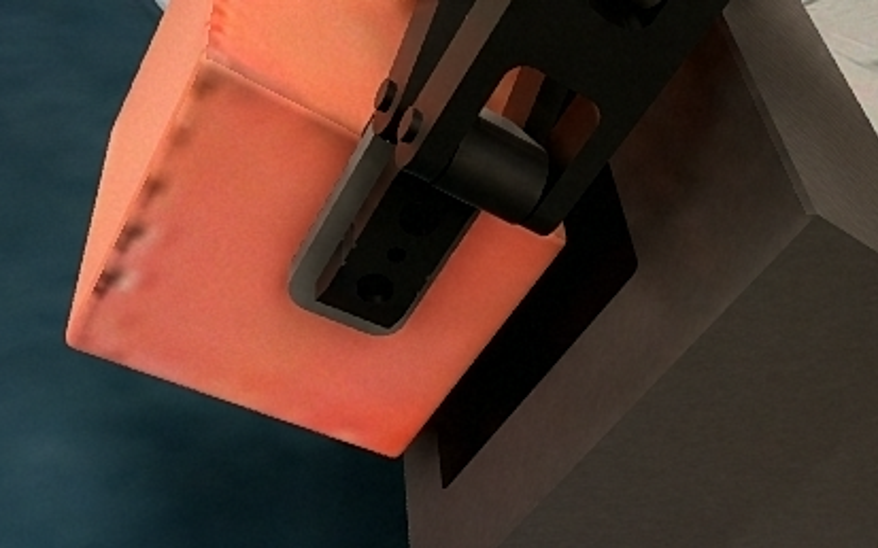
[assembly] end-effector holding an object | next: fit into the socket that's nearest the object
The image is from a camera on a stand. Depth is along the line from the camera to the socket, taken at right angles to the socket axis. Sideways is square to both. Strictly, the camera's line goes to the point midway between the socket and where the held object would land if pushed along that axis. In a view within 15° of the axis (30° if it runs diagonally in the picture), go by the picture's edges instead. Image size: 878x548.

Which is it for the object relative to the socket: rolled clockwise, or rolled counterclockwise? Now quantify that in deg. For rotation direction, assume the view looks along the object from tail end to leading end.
0 degrees
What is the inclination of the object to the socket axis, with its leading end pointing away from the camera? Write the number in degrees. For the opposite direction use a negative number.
-1
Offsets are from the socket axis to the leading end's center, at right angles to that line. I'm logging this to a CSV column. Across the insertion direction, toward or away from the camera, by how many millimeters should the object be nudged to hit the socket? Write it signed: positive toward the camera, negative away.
13
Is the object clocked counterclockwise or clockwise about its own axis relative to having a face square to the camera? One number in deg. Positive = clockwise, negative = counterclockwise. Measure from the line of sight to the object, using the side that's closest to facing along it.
+31
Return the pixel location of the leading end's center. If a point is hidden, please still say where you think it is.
(464, 250)
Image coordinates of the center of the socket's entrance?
(511, 269)
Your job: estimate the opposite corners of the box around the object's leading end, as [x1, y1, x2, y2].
[386, 46, 571, 463]
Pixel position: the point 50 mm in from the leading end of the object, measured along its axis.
(243, 145)
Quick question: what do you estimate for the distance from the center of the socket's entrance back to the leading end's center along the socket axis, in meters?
0.006 m
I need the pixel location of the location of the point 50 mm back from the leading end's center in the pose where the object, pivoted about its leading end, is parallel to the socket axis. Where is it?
(244, 144)
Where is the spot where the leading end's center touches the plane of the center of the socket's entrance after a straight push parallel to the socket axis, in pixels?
(487, 262)
